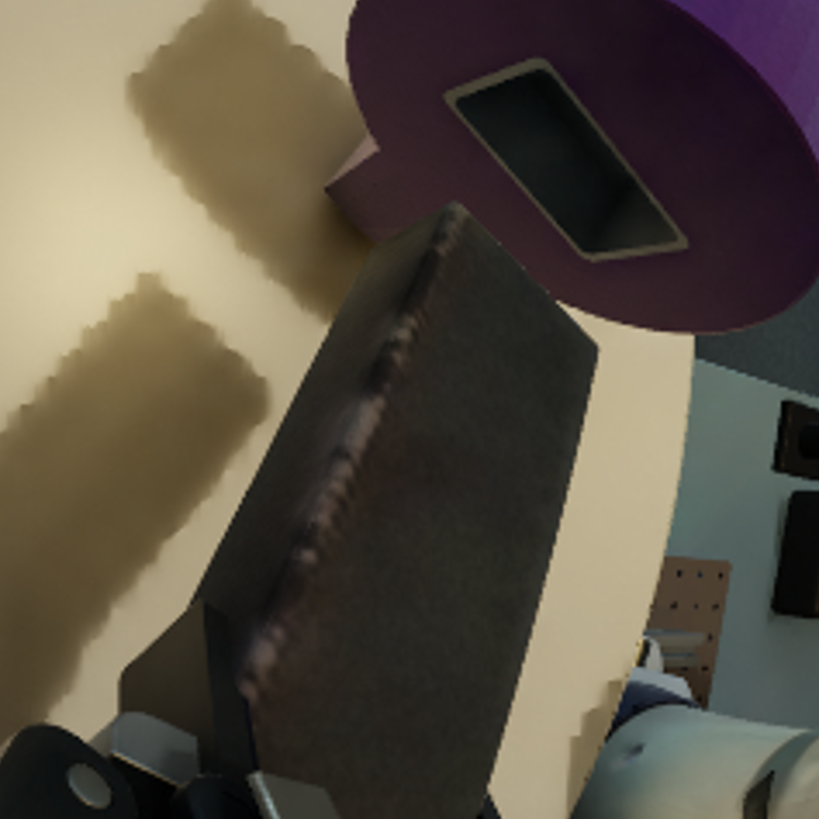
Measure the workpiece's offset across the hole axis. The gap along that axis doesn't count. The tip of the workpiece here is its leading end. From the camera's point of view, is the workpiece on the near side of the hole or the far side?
The far side.
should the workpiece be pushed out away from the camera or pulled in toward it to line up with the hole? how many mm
pulled in toward the camera, 2.8 mm
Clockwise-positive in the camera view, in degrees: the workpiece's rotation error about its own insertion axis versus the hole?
-3°
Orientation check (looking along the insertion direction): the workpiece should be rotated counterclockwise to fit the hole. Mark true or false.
False
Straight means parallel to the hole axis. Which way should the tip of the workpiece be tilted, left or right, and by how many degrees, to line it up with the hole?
Right, 9 degrees
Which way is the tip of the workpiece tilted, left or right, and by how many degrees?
Left, 9 degrees
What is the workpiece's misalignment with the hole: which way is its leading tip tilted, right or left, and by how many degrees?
Left, 9 degrees
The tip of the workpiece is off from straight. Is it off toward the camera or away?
away
